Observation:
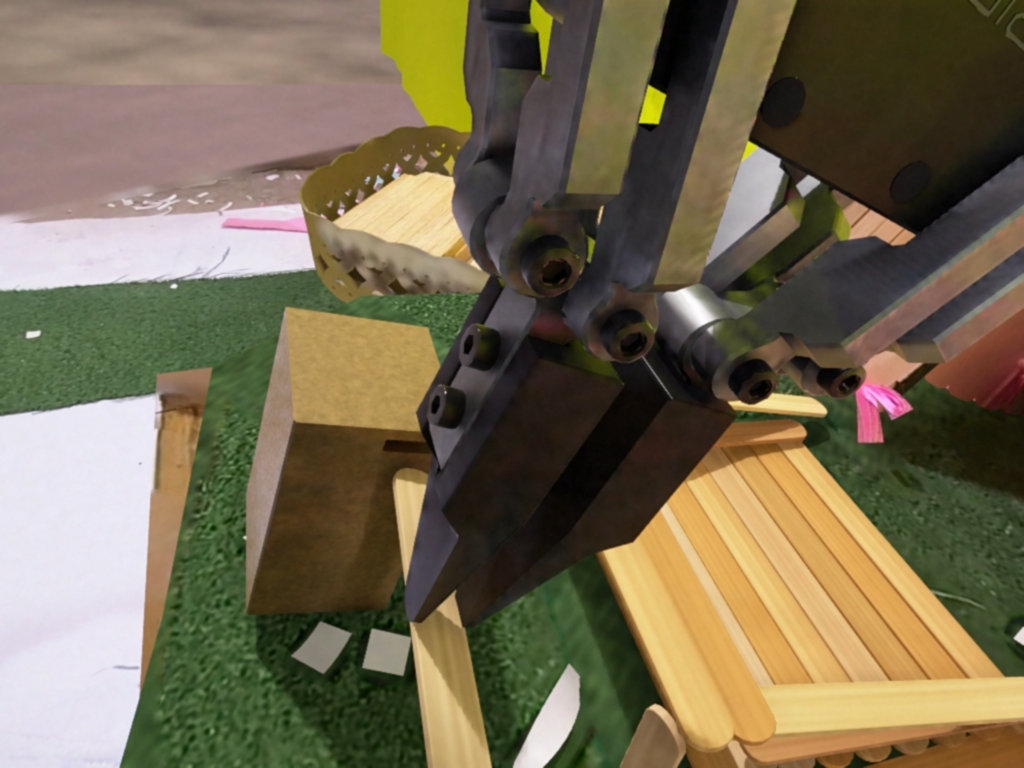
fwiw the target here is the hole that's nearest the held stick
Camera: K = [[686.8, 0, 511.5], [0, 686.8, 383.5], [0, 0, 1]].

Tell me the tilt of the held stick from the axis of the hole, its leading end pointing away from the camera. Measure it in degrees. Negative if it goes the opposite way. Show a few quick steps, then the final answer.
Leading end at (413, 471)
50 mm back along its center line: (449, 696)
If it were straight, that would be at (467, 700)
The difference has a component of 8.5 px closer to the camera
At about 2.77 px/mm, that's 8.5 / 2.77 = 3.1 mm
Its tail end leans asin(3.1 / 50) = 4° that way, so its leading end points farther from the camera
Answer: +4
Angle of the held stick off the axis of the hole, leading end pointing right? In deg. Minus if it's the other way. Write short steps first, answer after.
Leading end at (413, 471)
50 mm back along its center line: (449, 696)
If it were straight, that would be at (467, 700)
The difference has a component of 16.7 px left
At about 6.46 px/mm, that's 16.7 / 6.46 = 2.6 mm
Its tail end leans asin(2.6 / 50) = 3° that way, so its leading end points right
Answer: +3
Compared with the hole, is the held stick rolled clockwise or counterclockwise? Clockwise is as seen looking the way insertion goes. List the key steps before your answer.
Across its leading end, its midline runs from (396, 467) to (429, 474)
Matched to the hole, that would run from (396, 469) to (429, 473)
So it's rolled about 9° clockwise
Answer: clockwise
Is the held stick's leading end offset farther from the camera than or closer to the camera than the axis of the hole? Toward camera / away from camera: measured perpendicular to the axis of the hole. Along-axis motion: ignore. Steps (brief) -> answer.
Leading end at (413, 471), hole at (410, 446)
Gap along the axis ≈ 1.9 mm
Pushed straight in, it lands at (411, 464)
Its miss has a component of 17.5 px farther from the camera
Scale that way ≈ 3.22 px/mm
Offset = 17.5 / 3.22 = 5.4 mm
Answer: farther
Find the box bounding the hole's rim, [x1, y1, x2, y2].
[381, 439, 437, 454]
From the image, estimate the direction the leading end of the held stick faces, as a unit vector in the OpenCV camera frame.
[-0.22, -0.61, 0.76]
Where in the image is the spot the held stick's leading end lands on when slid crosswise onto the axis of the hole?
(411, 453)
